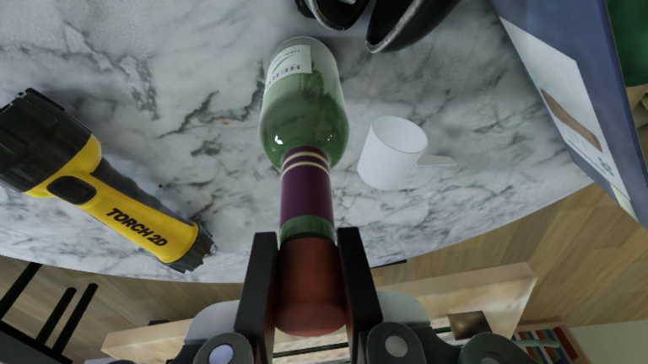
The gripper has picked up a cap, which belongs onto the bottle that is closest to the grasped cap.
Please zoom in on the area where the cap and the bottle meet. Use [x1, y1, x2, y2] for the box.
[220, 210, 370, 360]
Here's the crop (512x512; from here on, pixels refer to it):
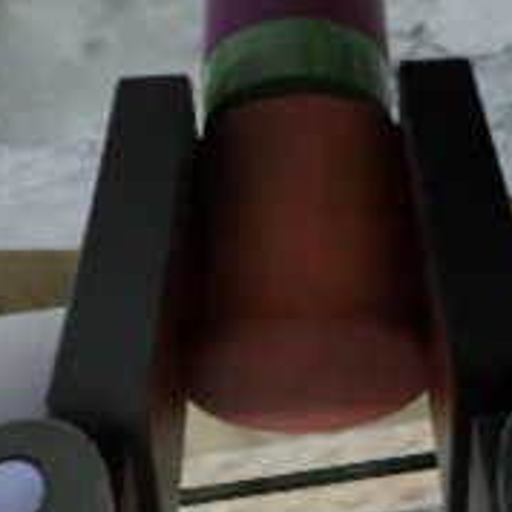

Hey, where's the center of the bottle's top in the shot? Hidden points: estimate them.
(298, 135)

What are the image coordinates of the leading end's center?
(303, 169)

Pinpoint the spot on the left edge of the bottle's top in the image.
(200, 139)

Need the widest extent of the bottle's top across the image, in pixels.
193

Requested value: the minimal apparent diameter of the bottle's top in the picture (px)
113

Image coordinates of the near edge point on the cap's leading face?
(301, 93)

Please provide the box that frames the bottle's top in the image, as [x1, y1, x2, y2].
[201, 75, 394, 188]

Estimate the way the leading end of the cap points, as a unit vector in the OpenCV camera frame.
[-0.07, -0.63, 0.77]

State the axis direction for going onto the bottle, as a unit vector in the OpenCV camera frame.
[-0.06, -0.67, 0.74]

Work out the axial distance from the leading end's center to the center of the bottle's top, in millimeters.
4.3

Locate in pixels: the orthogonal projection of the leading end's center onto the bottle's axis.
(299, 170)

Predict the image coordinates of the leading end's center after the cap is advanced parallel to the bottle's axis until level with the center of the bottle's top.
(302, 134)

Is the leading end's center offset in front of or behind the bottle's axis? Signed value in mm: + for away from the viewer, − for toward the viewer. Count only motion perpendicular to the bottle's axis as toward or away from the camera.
-0.2

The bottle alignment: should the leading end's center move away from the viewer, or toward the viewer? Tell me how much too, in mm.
0.2 mm away

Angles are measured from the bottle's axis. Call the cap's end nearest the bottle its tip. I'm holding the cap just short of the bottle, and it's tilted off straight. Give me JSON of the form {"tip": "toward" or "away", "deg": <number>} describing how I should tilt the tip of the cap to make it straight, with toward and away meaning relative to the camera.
{"tip": "toward", "deg": 3}

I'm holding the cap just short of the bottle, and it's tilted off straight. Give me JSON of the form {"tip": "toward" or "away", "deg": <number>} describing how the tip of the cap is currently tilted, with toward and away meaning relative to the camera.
{"tip": "away", "deg": 3}
